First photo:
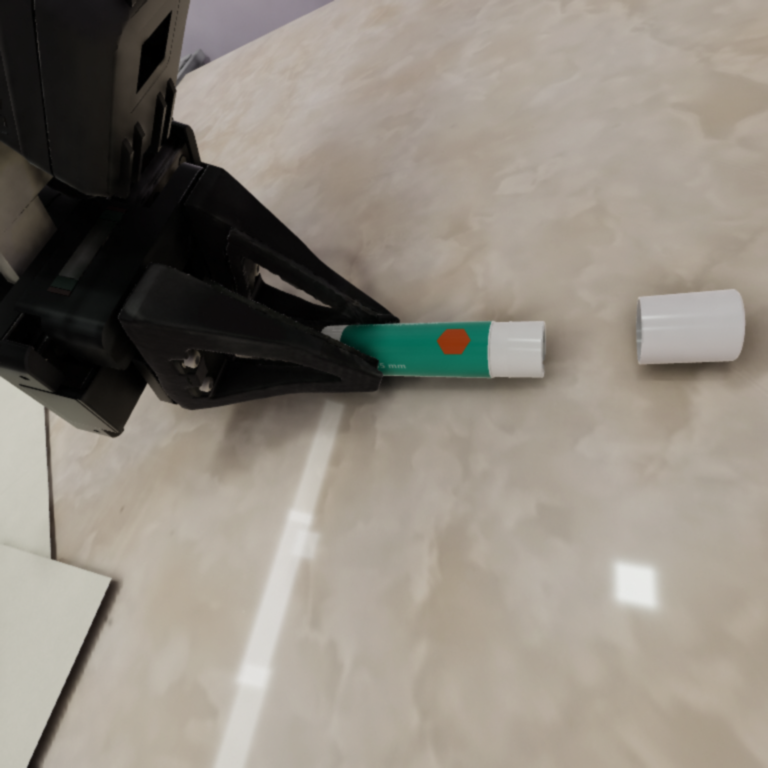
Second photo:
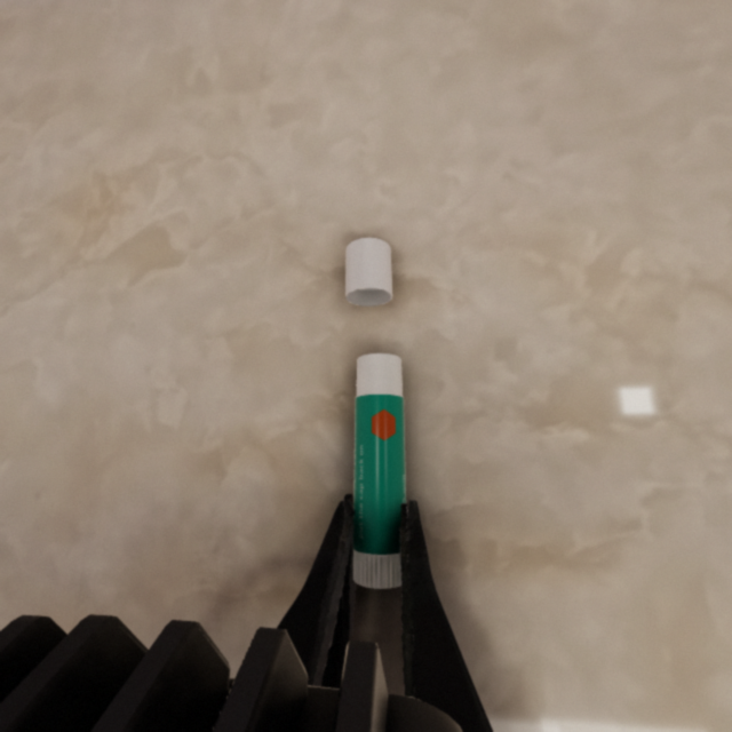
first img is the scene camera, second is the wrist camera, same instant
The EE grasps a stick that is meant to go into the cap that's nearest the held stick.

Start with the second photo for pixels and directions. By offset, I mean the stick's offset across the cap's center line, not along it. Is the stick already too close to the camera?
No
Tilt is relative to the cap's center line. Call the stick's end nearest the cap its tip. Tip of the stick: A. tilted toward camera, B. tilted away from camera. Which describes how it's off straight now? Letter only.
B
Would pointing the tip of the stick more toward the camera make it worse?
No
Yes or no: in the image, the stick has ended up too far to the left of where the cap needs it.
No
